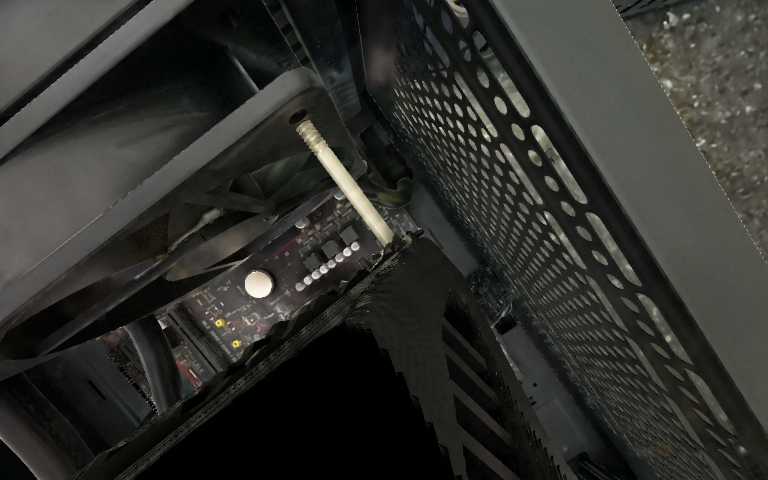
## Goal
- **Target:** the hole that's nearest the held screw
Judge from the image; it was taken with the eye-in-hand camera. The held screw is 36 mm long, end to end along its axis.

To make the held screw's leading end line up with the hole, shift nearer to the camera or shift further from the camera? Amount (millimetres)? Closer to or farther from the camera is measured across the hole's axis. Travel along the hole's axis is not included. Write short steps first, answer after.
Leading end at (301, 123), hole at (298, 116)
Gap along the axis ≈ 0.4 mm
Pushed straight in, it lands at (300, 122)
Its miss has a component of 6.1 px further from the camera
Scale that way ≈ 2.09 px/mm
Offset = 6.1 / 2.09 = 2.9 mm
Final answer: 2.9 mm nearer
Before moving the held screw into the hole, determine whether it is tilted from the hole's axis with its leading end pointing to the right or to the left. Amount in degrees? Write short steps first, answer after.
Leading end at (301, 123)
20 mm back along its center line: (363, 205)
If it were straight, that would be at (362, 206)
The difference has a component of 1.2 px to the right
At about 4.91 px/mm, that's 1.2 / 4.91 = 0.2 mm
Its back end leans asin(0.2 / 20) = 1° that way, so its leading end points to the left
Final answer: 1° left
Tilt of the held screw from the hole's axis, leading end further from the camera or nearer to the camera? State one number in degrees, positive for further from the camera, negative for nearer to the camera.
-1
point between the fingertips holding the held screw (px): (422, 265)
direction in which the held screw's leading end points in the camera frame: [-0.60, -0.80, -0.10]
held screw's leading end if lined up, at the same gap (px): (299, 118)
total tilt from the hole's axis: 1°
